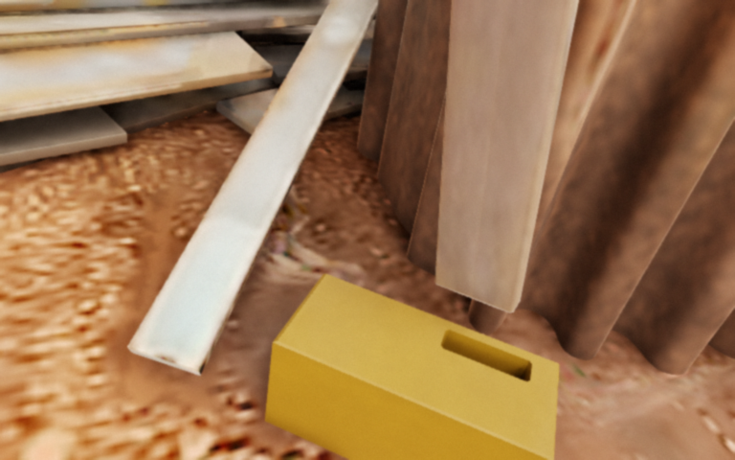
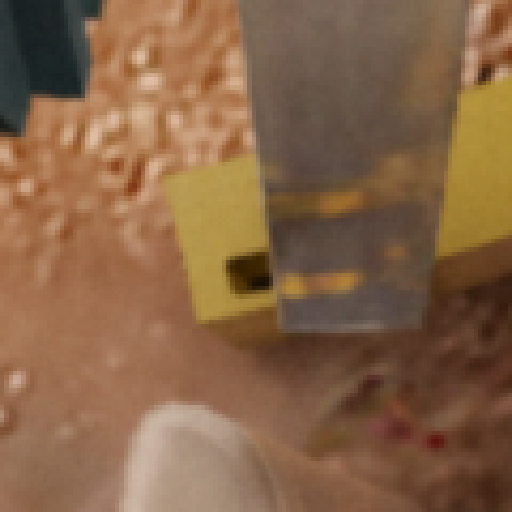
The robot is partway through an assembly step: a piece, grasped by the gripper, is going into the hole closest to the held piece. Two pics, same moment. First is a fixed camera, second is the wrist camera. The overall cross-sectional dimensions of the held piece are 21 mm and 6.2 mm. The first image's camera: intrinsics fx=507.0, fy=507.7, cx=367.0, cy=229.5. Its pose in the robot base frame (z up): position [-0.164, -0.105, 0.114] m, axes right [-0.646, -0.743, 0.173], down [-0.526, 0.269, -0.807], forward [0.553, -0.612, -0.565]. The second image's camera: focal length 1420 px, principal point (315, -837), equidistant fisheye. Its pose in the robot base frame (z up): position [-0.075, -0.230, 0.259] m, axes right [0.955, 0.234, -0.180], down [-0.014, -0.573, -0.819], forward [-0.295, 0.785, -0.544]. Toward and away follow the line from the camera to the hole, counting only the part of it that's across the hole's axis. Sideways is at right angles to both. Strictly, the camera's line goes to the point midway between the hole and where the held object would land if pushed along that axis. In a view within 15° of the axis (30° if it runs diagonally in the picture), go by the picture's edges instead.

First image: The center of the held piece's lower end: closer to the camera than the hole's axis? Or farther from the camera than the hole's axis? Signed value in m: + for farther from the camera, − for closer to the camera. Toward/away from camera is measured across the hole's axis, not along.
+0.0119
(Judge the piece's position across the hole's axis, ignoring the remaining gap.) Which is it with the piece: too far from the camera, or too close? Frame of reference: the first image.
Too far from the camera, 11.9 mm.
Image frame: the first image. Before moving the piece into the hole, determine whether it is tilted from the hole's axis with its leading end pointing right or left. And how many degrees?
right, 10.4°
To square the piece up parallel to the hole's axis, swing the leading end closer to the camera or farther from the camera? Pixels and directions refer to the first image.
closer
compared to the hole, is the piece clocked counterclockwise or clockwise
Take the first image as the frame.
clockwise
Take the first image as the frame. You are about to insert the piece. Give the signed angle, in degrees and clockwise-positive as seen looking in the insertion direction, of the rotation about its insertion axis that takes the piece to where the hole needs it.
-13.0°
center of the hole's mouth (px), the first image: (486, 354)
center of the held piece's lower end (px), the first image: (476, 291)
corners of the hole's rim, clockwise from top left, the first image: (446, 328), (532, 362), (529, 382), (440, 347)
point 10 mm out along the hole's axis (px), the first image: (499, 325)
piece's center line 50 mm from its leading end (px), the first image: (500, 100)
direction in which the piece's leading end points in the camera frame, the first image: [0.03, 0.81, 0.58]
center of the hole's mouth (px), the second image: (295, 262)
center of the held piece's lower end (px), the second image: (351, 312)
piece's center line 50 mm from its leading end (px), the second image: (352, 198)
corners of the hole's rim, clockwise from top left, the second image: (223, 260), (355, 224), (367, 262), (233, 297)
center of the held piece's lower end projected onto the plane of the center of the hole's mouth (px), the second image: (359, 320)
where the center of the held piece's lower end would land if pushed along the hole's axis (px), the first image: (468, 311)
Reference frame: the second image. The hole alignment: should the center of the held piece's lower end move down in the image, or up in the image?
up
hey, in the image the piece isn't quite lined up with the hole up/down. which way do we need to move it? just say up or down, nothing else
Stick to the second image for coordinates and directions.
up
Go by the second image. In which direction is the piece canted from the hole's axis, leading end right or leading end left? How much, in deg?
left, 9.3°
